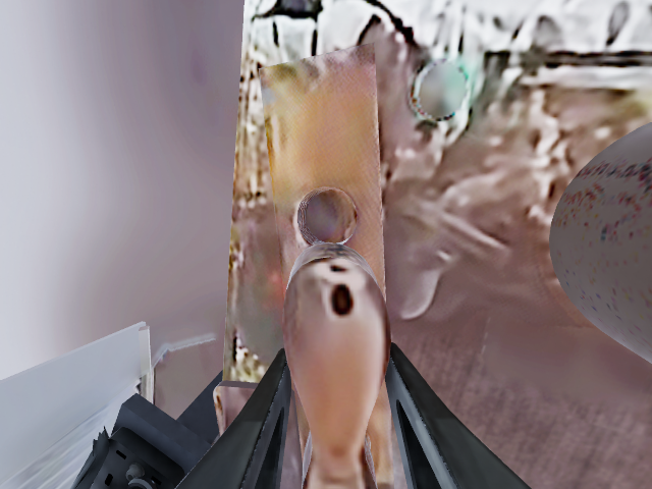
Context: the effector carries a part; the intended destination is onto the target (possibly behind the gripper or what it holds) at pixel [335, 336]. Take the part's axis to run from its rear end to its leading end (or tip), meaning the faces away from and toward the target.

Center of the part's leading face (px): x=332, y=371
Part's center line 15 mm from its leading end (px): x=332, y=397
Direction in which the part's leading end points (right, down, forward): [0.03, -0.15, 0.99]
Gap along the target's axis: 29.4 mm
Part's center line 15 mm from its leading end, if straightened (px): x=326, y=397
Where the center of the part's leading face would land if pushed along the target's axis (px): x=340, y=336

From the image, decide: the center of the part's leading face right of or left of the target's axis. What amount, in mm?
Right, 2.9 mm

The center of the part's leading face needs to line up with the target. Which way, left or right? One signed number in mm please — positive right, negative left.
-2.9

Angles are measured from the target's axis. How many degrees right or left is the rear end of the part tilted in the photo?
9° right.

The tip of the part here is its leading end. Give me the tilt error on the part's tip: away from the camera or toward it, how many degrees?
Away from the camera, 3°
